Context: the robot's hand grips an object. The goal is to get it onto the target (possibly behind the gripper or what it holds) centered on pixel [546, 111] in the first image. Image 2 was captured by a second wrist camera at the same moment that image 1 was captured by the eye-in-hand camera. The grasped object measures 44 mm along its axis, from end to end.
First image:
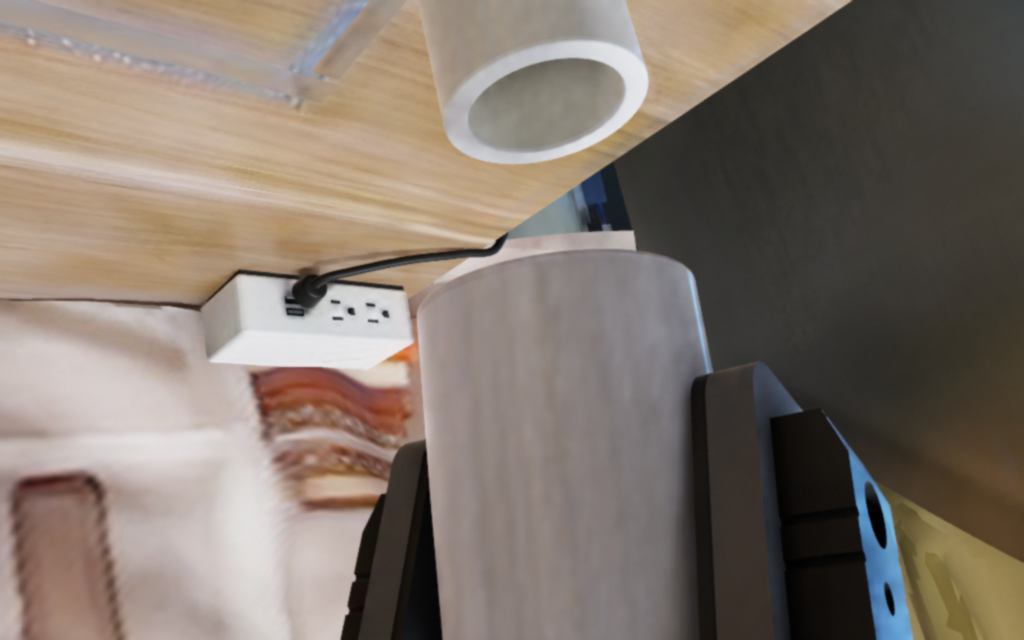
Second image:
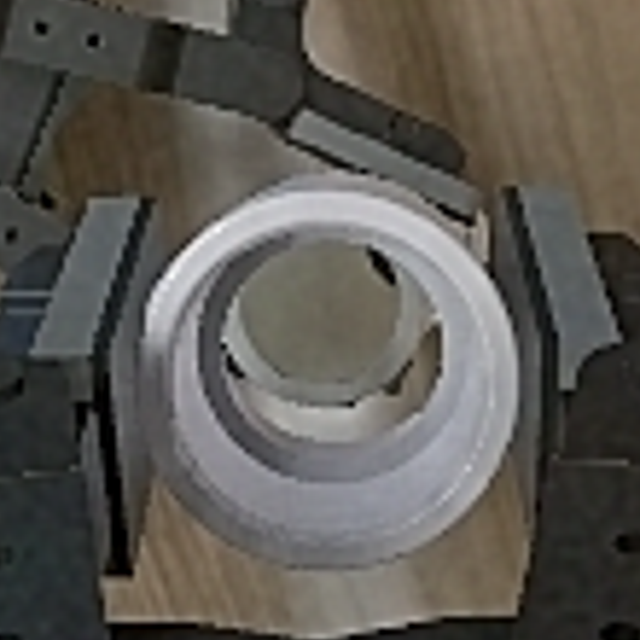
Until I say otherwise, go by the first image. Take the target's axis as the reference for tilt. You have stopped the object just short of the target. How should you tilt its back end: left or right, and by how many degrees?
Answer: Right, 6°
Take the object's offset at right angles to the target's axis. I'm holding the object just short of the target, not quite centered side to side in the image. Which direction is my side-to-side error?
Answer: Leftward.
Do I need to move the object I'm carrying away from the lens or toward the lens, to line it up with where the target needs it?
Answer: I need to move it toward the lens.
